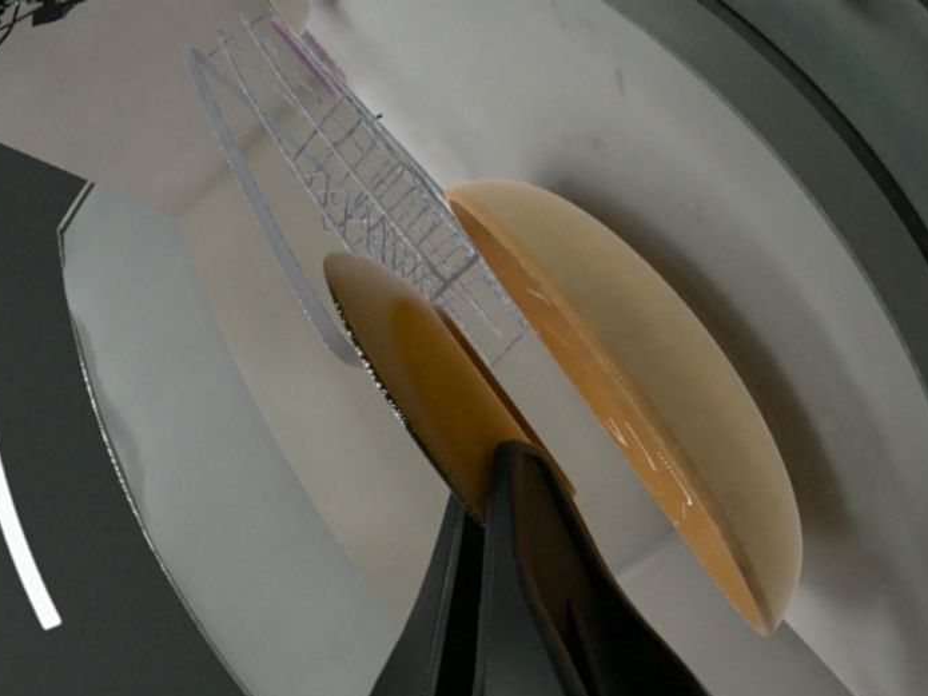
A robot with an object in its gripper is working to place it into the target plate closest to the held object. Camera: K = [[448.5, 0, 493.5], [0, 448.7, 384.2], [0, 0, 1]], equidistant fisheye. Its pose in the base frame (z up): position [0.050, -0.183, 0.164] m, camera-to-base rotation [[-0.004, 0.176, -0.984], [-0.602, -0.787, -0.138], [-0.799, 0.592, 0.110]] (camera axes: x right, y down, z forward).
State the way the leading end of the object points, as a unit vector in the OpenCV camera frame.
[0.81, -0.59, 0.00]
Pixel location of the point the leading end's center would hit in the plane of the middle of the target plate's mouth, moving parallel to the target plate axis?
[564, 355]
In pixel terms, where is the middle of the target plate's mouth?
[604, 414]
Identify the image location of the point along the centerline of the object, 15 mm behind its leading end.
[473, 422]
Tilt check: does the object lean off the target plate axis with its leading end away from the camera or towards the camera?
away
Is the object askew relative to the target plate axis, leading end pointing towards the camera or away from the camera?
away
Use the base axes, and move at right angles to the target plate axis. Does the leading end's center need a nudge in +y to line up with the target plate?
no
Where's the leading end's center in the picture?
[507, 397]
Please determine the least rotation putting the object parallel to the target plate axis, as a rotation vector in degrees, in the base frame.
[1, -6, 0]
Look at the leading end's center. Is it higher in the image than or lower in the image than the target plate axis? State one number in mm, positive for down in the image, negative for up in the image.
-26.0
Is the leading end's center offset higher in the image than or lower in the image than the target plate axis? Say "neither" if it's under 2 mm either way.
higher
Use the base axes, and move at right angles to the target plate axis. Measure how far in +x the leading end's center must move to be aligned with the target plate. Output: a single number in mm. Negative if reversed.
-7.8
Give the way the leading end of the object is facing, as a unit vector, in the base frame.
[-0.11, -0.02, -0.99]
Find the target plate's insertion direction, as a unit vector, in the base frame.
[0.00, 0.00, -1.00]
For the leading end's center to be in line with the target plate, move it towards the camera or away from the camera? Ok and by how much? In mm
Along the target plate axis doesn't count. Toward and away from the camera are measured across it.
Unclear from this view: somewhere between 5.0 mm towards and 18.0 mm away. I'd look again from closer, or from another side.
